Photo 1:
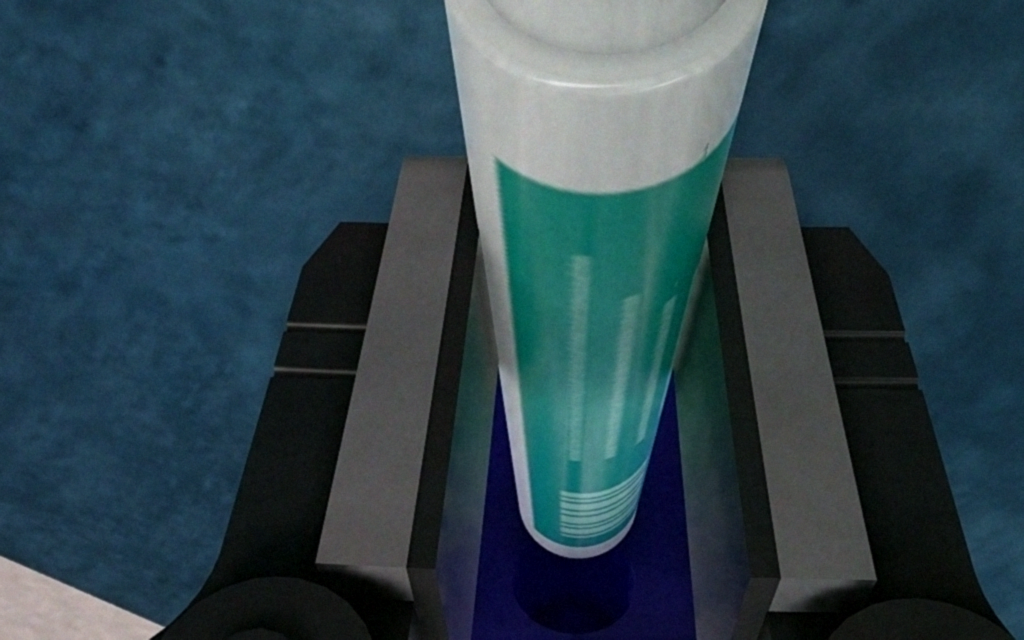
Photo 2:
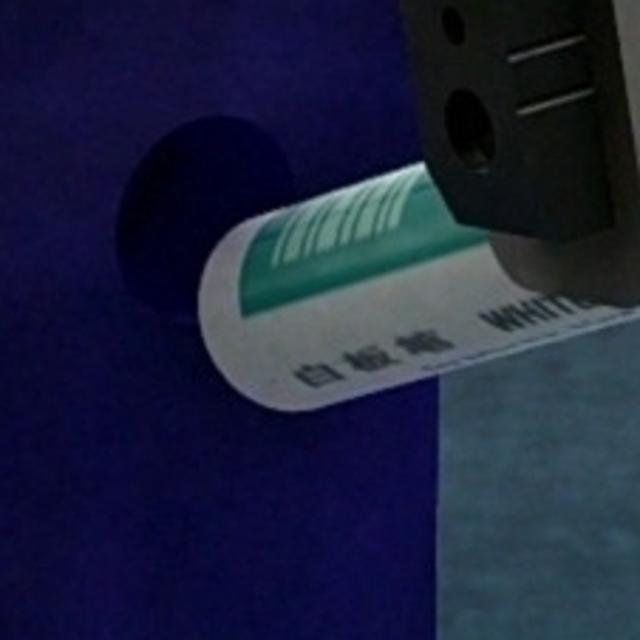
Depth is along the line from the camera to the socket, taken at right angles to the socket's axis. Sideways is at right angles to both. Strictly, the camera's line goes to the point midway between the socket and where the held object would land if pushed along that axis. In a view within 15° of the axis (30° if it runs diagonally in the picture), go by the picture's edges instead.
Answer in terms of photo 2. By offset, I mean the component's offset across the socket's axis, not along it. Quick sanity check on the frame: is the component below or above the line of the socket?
Below

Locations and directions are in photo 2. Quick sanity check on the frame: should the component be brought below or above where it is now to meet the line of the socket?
Above

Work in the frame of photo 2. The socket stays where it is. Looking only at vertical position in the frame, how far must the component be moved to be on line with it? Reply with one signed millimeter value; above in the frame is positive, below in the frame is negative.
+4.2 mm

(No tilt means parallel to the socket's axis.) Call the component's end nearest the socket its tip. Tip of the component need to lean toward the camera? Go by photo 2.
Yes

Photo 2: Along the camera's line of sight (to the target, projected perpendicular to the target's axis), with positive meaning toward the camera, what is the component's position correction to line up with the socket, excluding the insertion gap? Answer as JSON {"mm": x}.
{"mm": 2.7}

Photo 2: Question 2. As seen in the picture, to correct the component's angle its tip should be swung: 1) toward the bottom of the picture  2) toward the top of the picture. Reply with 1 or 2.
2

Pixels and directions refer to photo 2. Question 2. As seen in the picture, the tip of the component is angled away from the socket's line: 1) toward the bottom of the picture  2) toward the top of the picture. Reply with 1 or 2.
1
